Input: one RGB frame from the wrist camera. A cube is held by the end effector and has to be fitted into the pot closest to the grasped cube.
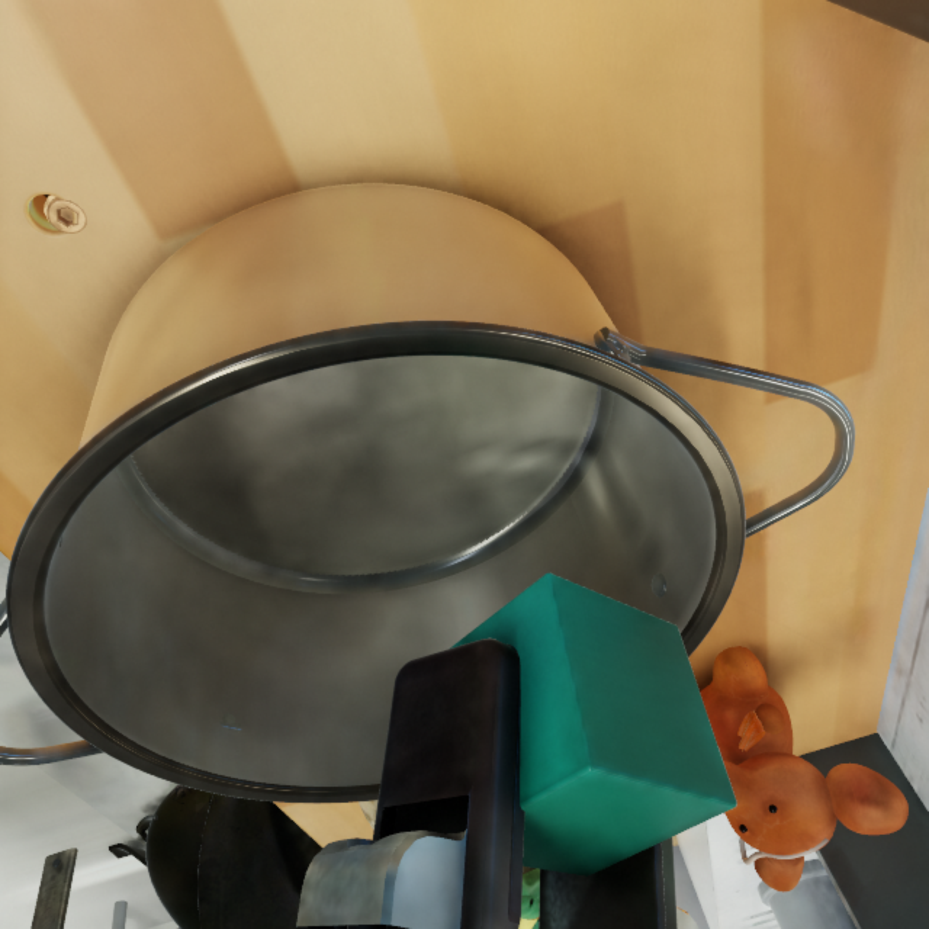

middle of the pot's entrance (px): (404, 631)
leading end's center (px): (550, 645)
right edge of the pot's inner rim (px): (721, 556)
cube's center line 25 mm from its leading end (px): (583, 801)
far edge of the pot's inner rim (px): (453, 779)
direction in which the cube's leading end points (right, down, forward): [-0.11, -0.72, 0.69]
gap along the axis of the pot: 16.1 mm
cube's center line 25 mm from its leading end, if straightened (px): (597, 794)
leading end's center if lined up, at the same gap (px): (416, 710)
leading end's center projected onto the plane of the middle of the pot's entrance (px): (526, 569)
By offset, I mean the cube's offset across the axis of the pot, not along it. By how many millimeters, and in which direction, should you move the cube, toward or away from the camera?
9.6 mm away from the camera
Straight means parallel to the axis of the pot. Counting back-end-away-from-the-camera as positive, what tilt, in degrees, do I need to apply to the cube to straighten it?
-3 degrees
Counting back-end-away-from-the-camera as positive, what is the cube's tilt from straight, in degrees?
3 degrees
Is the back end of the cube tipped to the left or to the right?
left
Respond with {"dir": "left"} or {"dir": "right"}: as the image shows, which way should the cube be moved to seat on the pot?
{"dir": "left"}
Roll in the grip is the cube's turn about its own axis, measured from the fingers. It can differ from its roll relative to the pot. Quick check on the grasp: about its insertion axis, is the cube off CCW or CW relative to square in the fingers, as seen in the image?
CCW
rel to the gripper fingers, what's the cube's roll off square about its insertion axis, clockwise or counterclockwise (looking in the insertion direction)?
counterclockwise
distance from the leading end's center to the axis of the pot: 25.6 mm
